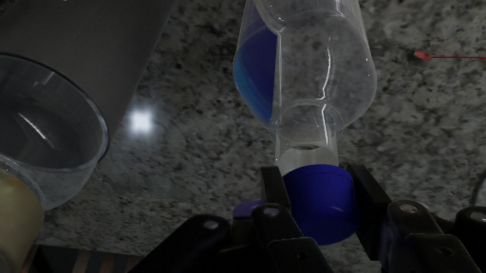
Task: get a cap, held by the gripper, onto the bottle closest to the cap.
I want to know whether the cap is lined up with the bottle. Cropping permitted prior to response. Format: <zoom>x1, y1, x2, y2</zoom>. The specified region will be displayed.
<zoom>210, 110, 370, 270</zoom>
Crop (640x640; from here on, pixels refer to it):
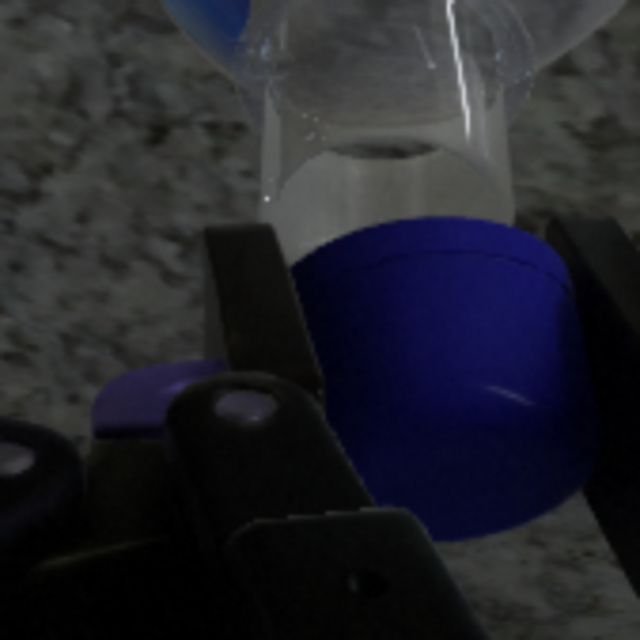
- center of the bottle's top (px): [385, 215]
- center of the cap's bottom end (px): [416, 303]
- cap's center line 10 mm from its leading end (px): [431, 392]
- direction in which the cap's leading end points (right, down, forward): [-0.03, -0.77, 0.64]
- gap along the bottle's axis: 7.2 mm
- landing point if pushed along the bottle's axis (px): [414, 247]
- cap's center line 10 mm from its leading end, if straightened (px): [420, 385]
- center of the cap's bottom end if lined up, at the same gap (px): [386, 270]

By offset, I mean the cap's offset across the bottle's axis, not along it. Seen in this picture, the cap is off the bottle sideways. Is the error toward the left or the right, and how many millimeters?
Toward the right, 2.8 mm

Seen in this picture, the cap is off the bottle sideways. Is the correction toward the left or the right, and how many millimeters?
Toward the left, 2.8 mm

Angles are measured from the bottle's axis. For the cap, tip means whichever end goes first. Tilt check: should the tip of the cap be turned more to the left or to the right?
right

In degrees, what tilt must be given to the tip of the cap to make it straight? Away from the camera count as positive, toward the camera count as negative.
+7.4°

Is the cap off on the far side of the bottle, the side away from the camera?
Yes

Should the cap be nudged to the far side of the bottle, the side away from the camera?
No
